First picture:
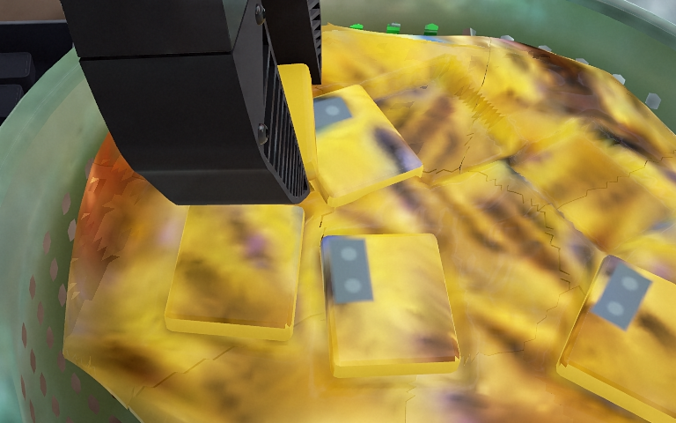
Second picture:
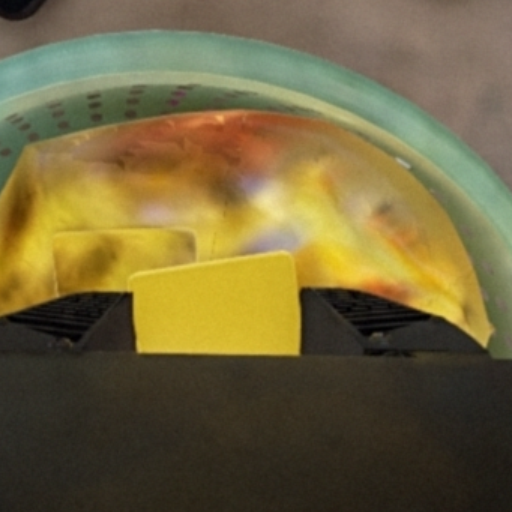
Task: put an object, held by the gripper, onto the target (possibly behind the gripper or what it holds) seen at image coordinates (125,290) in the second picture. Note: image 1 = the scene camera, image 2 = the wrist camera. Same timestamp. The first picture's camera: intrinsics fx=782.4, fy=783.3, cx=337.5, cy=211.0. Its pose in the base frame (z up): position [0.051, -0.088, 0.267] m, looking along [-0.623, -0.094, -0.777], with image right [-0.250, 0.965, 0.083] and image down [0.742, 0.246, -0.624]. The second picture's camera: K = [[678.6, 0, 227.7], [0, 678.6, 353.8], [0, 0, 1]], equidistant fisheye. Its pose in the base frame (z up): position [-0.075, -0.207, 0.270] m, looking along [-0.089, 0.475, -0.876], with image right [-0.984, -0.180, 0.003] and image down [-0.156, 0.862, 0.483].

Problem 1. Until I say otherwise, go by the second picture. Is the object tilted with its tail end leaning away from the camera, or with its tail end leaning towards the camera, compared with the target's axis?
towards
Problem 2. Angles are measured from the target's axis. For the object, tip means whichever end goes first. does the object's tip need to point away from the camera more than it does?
no
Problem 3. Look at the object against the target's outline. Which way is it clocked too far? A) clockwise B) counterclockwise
B
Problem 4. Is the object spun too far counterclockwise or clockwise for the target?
Counterclockwise
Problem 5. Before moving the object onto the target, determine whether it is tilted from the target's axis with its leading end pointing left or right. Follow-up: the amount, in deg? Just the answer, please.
right, 3°
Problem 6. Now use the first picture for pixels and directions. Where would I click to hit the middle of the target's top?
[238, 257]
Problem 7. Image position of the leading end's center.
[256, 136]
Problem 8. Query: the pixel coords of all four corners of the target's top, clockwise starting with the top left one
[190, 193], [305, 204], [292, 330], [162, 318]
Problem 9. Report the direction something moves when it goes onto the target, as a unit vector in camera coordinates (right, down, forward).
[-0.08, 0.62, 0.78]
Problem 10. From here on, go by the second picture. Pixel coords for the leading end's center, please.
[219, 324]
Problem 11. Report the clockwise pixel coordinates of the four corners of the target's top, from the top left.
[48, 239], [195, 233], [199, 340], [62, 343]
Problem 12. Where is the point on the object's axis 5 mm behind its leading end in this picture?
[218, 328]
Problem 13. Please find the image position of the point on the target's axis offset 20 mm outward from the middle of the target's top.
[114, 322]
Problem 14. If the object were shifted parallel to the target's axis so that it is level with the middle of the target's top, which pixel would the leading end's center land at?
[219, 293]
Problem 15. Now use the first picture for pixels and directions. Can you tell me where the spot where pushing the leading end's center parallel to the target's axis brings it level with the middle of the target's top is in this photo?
[255, 183]
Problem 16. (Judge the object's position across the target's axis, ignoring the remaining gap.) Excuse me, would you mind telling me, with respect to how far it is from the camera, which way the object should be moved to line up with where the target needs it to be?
Nearer the camera
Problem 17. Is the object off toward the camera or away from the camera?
away from the camera
